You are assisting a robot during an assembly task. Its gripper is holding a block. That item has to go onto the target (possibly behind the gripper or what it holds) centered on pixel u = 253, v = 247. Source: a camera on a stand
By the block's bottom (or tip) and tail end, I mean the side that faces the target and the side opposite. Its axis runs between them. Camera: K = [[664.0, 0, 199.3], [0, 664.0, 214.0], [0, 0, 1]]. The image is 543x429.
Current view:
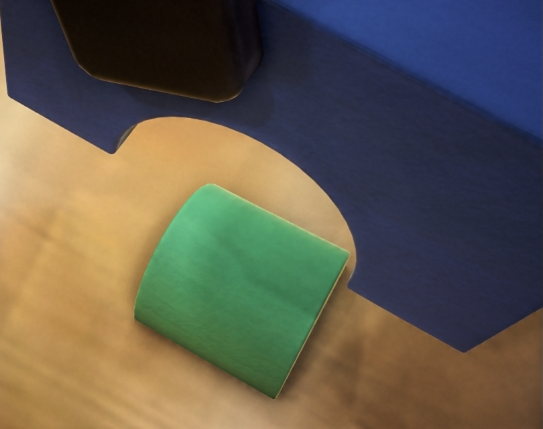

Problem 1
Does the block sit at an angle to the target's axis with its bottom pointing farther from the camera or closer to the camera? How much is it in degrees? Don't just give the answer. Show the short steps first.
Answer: If it were straight, the block would be seen about 40° from end-on
It's seen about 40° from end-on
Its tail end leans 40 - 40 = 0°
So: 0 deg
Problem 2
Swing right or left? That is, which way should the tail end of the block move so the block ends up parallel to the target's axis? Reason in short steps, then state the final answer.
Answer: Bottom at [278, 137]
20 mm back along its center line: [322, 47]
If it were straight, that would be at [300, 39]
The difference has a component of 23.0 px right
At about 7.71 px/mm, that's 23.0 / 7.71 = 3.0 mm
Its tail end leans asin(3.0 / 20) = 9° that way, so its bottom points left
So: left
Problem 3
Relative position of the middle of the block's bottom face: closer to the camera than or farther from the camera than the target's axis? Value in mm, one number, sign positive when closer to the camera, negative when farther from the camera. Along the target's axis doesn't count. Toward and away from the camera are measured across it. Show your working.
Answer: Bottom at [278, 137], target at [253, 247]
Gap along the axis ≈ 37.6 mm
Pushed straight on, it lands at [251, 255]
Its miss has a component of 7.9 px closer to the camera
Scale that way ≈ 4.22 px/mm
Offset = 7.9 / 4.22 = 1.9 mm
So: 1.9
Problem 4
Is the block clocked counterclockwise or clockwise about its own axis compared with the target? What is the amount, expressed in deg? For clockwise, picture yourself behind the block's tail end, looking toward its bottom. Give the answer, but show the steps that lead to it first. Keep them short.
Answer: Across its bottom, its midline runs from [74, 25] to [495, 256]
Matched to the target, that would run from [78, 21] to [493, 261]
So it's rolled about 2° counterclockwise
So: 2 deg counterclockwise
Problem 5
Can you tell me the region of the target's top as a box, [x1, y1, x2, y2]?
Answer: [166, 192, 335, 309]
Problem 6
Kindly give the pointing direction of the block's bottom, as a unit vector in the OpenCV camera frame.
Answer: [-0.19, 0.49, 0.85]
